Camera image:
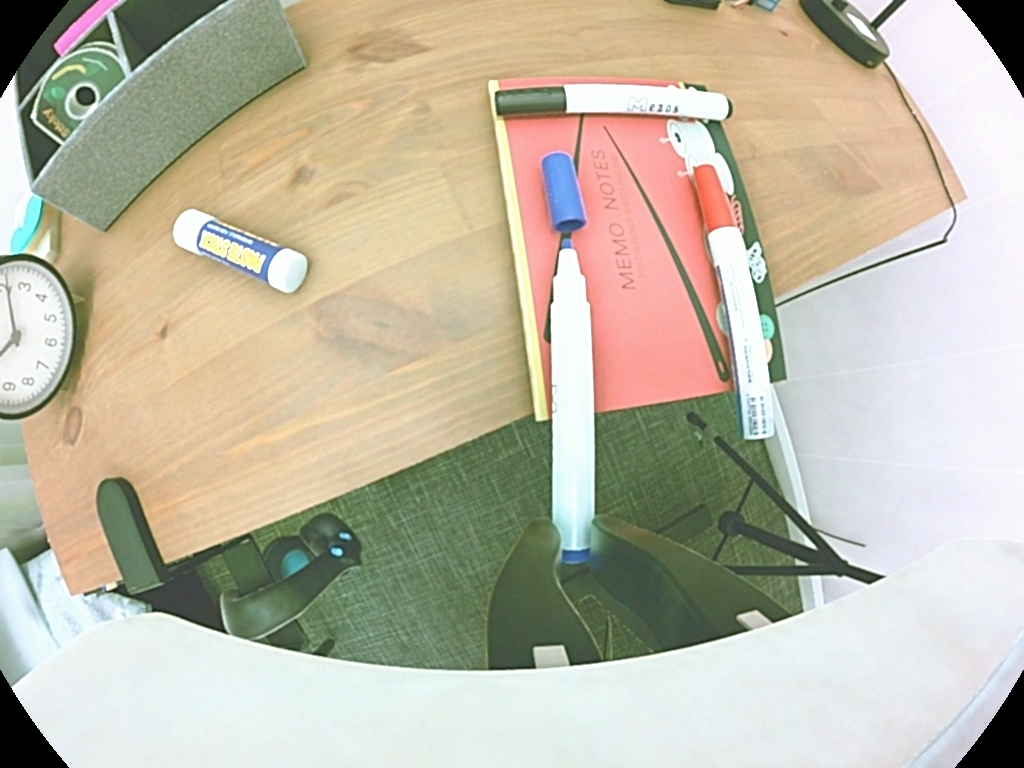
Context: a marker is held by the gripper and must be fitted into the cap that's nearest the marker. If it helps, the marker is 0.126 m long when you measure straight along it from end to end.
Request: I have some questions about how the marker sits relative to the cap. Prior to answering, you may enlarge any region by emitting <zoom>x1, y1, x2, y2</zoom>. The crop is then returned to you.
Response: <zoom>520, 210, 630, 320</zoom>
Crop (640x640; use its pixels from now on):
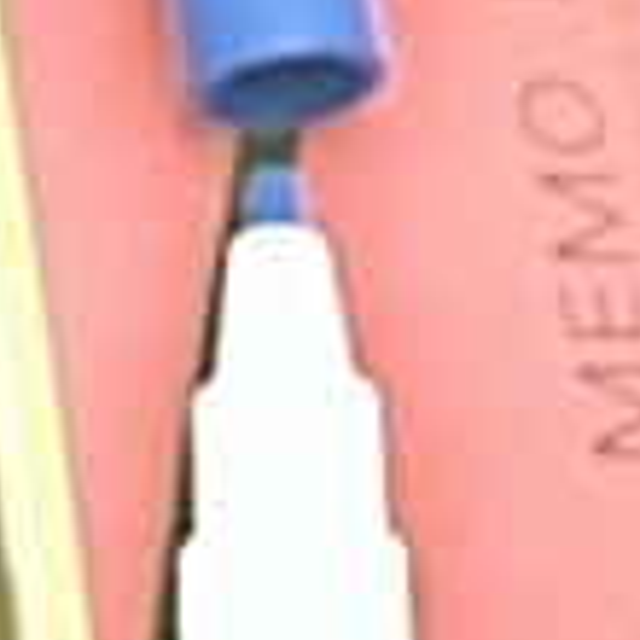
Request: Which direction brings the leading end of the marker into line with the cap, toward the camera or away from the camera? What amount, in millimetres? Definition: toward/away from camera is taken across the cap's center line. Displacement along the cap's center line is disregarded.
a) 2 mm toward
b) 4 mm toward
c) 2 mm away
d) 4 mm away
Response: c
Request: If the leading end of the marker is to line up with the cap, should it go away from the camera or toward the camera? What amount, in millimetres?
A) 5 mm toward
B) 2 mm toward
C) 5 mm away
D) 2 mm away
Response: D
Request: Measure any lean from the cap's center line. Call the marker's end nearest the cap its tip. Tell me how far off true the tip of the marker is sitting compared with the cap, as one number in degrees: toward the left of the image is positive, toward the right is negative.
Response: -6°
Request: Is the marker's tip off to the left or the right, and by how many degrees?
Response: The right, 6°
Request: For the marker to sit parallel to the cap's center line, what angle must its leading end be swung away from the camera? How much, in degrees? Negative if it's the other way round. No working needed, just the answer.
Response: -7
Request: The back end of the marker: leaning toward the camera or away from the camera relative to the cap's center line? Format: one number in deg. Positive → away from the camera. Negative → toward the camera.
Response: -7
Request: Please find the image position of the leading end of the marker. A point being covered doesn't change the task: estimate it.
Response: (273, 176)
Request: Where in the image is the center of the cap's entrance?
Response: (288, 90)
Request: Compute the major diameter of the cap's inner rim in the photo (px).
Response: 167
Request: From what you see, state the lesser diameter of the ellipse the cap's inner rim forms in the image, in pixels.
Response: 68
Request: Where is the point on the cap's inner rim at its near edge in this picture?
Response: (282, 55)
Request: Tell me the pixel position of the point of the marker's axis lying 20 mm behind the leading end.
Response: (285, 432)
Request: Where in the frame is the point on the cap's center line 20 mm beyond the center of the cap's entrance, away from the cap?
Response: (335, 344)
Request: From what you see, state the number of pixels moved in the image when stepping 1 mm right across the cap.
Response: 13.7
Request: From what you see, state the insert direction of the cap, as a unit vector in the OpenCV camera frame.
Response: [-0.13, -0.99, 0.06]
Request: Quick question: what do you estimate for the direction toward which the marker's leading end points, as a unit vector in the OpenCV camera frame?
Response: [0.00, -0.99, 0.16]
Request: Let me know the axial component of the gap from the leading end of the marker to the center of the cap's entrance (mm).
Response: 7
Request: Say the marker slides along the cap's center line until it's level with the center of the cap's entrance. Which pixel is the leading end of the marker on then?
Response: (255, 84)
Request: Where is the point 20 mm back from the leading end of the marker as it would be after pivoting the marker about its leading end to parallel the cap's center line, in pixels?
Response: (319, 440)
